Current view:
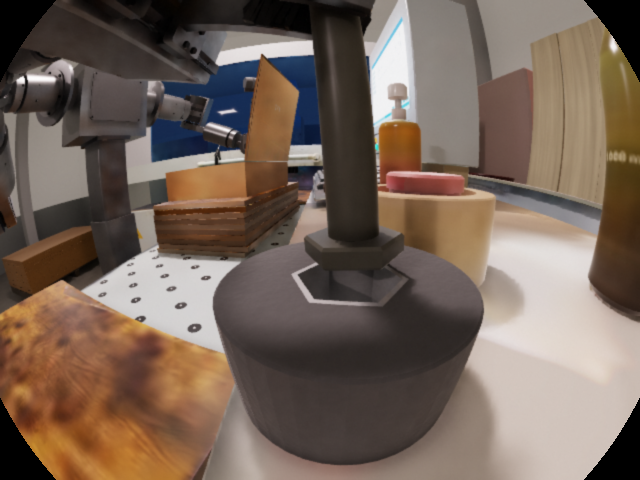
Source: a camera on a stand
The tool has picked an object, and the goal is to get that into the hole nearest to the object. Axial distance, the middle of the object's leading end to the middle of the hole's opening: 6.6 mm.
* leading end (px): [354, 253]
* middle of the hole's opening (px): [349, 277]
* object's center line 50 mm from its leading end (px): [345, 102]
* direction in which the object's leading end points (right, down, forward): [0.07, 0.96, 0.28]
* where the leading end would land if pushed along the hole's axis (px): [353, 271]
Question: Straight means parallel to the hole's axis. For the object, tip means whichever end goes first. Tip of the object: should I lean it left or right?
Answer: Left.
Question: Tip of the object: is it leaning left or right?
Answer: Right.
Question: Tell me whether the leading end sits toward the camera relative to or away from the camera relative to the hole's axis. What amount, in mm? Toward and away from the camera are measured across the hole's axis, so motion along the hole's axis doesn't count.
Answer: away, 4.7 mm
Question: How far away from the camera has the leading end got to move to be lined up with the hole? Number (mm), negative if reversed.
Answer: -4.7
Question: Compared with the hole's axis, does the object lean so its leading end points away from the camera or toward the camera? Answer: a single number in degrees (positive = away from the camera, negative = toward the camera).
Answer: 0
